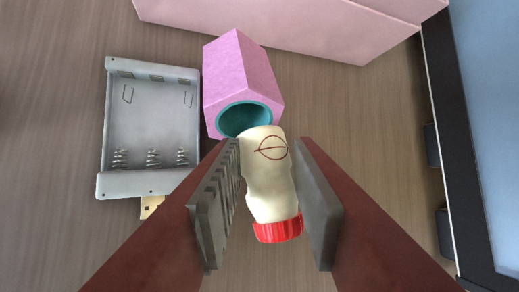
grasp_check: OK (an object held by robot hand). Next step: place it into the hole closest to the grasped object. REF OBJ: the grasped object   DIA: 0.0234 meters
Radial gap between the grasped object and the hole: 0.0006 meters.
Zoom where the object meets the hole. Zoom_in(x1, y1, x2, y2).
zoom_in(190, 80, 380, 270)
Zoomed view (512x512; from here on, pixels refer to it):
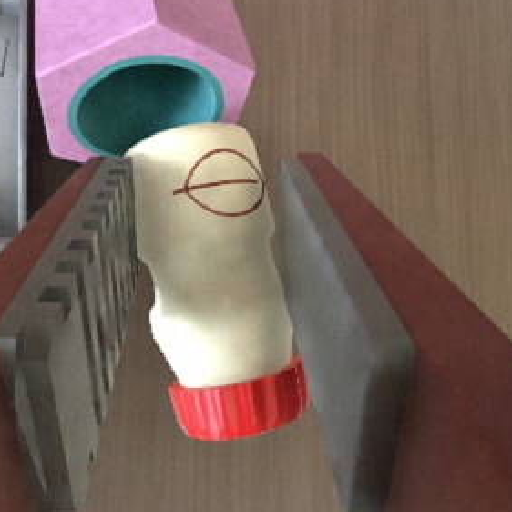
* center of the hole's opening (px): [147, 116]
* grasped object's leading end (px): [184, 144]
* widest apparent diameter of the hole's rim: 140 px
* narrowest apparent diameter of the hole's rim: 92 px
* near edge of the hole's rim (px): [135, 64]
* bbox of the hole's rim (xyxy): [76, 63, 215, 157]
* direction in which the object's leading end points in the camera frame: [-0.21, -0.95, 0.25]
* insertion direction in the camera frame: [-0.18, -0.84, 0.52]
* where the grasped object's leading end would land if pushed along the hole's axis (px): [180, 123]
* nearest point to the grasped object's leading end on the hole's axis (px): [151, 138]
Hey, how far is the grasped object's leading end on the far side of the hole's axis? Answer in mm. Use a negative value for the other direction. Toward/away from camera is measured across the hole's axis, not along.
3.6
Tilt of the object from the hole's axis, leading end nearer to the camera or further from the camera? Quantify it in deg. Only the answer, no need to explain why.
nearer, 17°
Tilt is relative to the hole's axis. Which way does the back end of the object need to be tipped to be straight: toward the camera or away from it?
The back end needs to be tipped toward the camera.
